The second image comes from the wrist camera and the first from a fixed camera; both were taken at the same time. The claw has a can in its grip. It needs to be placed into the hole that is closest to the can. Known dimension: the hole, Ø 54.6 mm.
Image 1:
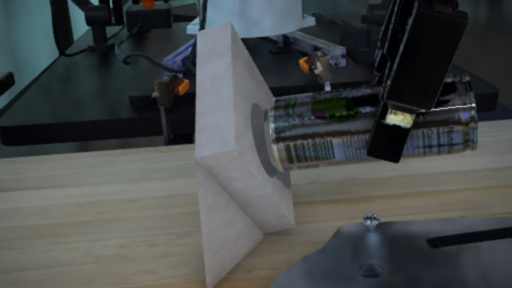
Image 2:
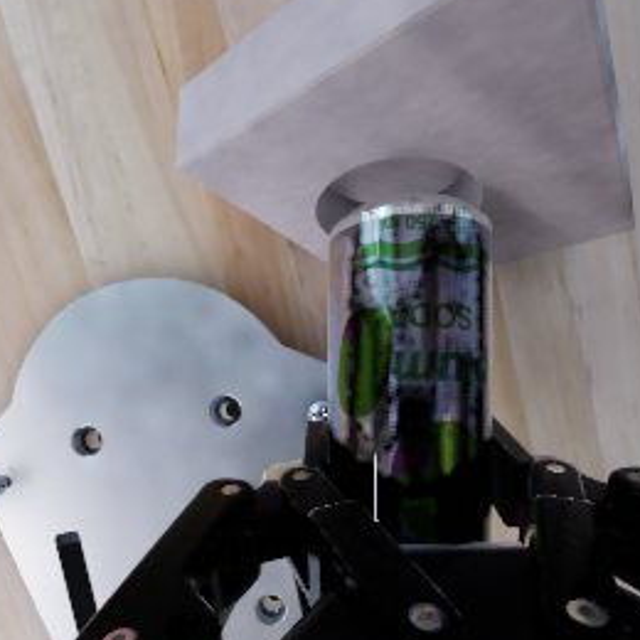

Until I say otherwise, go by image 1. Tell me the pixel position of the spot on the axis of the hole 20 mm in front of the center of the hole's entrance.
(291, 133)
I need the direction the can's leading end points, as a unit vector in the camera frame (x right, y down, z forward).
[-0.97, 0.11, 0.23]
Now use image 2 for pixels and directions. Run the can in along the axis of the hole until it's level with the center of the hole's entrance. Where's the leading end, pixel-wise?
(407, 210)
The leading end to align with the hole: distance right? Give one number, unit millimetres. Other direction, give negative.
-3.7
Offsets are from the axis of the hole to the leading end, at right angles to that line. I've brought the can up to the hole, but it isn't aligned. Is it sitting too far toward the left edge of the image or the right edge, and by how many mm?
The right edge, 3.7 mm
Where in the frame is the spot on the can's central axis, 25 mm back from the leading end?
(407, 298)
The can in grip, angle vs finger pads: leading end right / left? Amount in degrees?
right, 2°
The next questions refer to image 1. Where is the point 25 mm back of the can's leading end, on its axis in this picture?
(306, 131)
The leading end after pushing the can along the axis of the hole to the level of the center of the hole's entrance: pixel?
(265, 137)
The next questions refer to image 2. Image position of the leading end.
(407, 224)
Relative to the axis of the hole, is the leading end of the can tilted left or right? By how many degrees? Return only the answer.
right, 1°
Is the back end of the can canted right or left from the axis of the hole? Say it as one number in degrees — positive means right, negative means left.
-1
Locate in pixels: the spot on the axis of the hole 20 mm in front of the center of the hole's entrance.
(397, 268)
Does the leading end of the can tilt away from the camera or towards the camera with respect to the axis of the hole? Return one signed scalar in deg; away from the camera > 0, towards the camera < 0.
-7
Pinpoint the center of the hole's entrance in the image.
(396, 212)
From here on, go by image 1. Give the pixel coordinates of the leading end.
(271, 135)
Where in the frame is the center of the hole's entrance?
(264, 140)
